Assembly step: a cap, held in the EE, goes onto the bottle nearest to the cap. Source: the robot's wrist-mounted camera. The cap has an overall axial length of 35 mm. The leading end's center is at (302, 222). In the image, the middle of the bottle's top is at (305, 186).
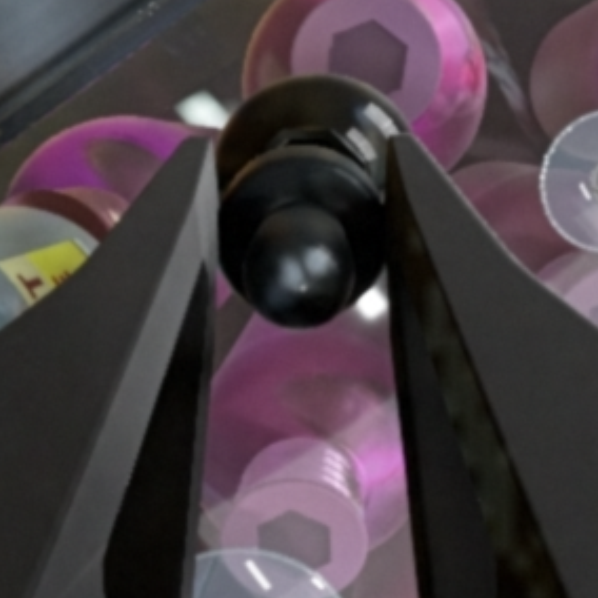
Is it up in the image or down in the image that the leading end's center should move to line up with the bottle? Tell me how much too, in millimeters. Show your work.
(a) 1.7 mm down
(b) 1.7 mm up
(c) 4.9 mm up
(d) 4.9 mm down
Leading end at (302, 222), bottle at (305, 186)
Gap along the axis ≈ 1.5 mm
Pushed straight on, it lands at (303, 221)
Its miss has a component of 35.0 px down in the image
Scale that way ≈ 7.11 px/mm
Offset = 35.0 / 7.11 = 4.9 mm
Final answer: c
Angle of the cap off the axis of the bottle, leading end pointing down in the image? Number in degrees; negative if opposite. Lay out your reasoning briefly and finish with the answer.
Leading end at (302, 222)
30 mm back along its center line: (298, 279)
If it were straight, that would be at (281, 248)
The difference has a component of 30.3 px down in the image
At about 9.27 px/mm, that's 30.3 / 9.27 = 3.3 mm
Its tail end leans asin(3.3 / 30) = 6° that way, so its leading end points up in the image
Final answer: -6
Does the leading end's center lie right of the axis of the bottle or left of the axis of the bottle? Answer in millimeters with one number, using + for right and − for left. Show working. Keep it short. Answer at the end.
Leading end at (302, 222), bottle at (305, 186)
Gap along the axis ≈ 1.5 mm
Pushed straight on, it lands at (303, 221)
Its miss has a component of 2.8 px left
Scale that way ≈ 7.31 px/mm
Offset = 2.8 / 7.31 = 0.4 mm
Final answer: -0.4
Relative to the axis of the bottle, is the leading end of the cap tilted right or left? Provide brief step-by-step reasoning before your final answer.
Leading end at (302, 222)
30 mm back along its center line: (298, 279)
If it were straight, that would be at (281, 248)
The difference has a component of 16.3 px right
At about 9.69 px/mm, that's 16.3 / 9.69 = 1.7 mm
Its tail end leans asin(1.7 / 30) = 3° that way, so its leading end points left
Final answer: Left
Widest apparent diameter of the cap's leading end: 163 px
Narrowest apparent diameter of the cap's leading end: 154 px
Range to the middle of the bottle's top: 12.8 cm
